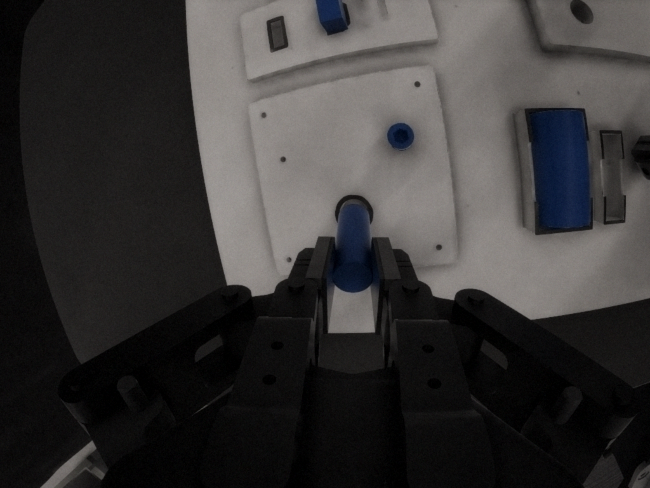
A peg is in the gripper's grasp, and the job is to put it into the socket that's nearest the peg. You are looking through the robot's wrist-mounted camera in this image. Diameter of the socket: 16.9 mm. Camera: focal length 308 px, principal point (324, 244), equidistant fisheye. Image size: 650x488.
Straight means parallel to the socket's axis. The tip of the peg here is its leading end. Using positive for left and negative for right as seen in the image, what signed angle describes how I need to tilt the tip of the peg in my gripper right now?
-10°

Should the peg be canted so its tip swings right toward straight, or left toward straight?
Right

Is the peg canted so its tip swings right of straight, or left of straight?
Left

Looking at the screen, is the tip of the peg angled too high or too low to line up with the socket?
Too high

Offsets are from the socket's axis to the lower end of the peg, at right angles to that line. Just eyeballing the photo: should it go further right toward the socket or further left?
It should go further left.

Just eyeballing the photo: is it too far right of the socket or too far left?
It's too far right.
